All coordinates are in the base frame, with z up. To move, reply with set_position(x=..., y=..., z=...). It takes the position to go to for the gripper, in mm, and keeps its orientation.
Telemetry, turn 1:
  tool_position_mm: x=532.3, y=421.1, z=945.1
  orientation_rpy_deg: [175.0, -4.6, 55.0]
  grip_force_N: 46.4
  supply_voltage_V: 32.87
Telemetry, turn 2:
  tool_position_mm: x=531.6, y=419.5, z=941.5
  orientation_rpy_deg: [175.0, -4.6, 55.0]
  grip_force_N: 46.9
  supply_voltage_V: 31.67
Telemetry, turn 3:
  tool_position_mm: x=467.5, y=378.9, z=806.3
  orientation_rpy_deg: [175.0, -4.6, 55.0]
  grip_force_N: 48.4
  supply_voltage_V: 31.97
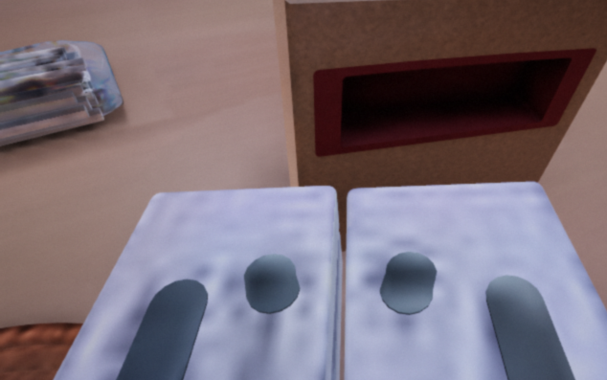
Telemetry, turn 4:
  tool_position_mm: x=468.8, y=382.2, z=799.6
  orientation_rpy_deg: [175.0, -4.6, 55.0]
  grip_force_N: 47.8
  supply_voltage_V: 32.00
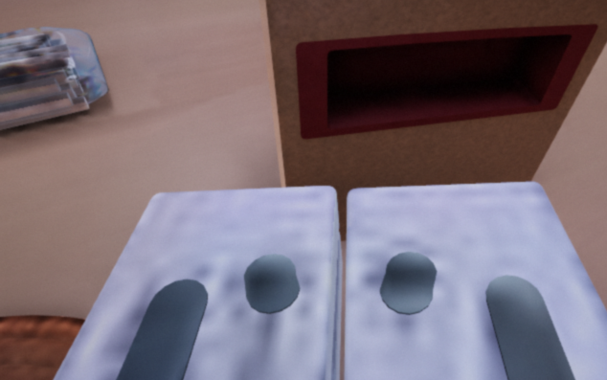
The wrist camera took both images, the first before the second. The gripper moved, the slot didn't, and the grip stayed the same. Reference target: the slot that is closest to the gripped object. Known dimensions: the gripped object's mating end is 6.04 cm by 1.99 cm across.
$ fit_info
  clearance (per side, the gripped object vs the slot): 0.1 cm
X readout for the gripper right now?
468.8
